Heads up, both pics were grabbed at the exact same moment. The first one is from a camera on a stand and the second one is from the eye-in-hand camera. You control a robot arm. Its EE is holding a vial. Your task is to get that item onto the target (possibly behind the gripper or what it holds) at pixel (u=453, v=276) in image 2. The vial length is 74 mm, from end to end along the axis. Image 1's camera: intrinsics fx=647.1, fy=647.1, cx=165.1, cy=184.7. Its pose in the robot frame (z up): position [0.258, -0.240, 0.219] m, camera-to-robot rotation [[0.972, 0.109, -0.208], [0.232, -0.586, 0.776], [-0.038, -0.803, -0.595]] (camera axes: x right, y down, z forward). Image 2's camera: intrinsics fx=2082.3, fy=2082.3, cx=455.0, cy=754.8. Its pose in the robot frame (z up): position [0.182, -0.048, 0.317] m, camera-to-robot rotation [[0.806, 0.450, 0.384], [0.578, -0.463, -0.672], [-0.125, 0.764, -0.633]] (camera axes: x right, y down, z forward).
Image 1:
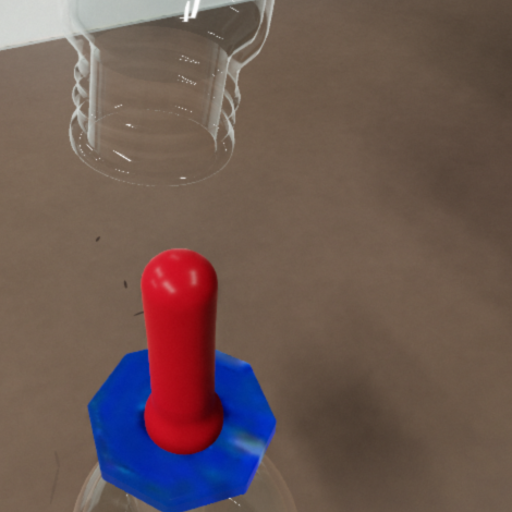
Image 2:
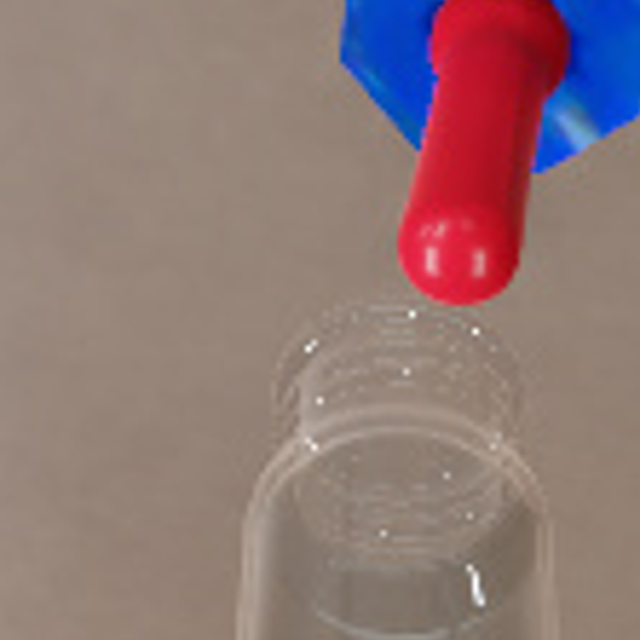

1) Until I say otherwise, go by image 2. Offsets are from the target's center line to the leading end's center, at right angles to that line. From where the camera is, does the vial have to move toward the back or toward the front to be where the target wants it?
back
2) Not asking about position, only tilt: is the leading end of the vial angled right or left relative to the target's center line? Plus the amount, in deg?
Left, 8 degrees
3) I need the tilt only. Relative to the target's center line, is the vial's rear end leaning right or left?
Right
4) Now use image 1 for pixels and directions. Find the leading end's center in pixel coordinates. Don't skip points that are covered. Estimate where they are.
(151, 143)
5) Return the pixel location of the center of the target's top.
(178, 260)
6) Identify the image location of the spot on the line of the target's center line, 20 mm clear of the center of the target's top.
(175, 157)
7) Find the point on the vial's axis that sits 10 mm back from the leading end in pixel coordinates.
(157, 79)
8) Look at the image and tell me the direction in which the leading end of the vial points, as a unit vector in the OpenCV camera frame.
[-0.09, 0.82, 0.57]
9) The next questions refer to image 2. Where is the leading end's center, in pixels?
(399, 390)
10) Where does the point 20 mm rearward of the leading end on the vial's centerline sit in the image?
(398, 544)
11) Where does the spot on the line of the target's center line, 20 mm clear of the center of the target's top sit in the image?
(426, 407)
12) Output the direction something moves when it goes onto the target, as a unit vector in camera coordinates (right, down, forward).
[0.13, -0.76, 0.63]
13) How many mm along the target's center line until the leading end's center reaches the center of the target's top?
21.3 mm
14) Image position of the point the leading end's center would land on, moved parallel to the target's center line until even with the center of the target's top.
(430, 250)
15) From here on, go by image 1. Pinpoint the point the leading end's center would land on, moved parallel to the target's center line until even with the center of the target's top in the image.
(158, 253)
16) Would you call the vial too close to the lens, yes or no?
No
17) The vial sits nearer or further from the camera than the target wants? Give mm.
Further, 2.0 mm.
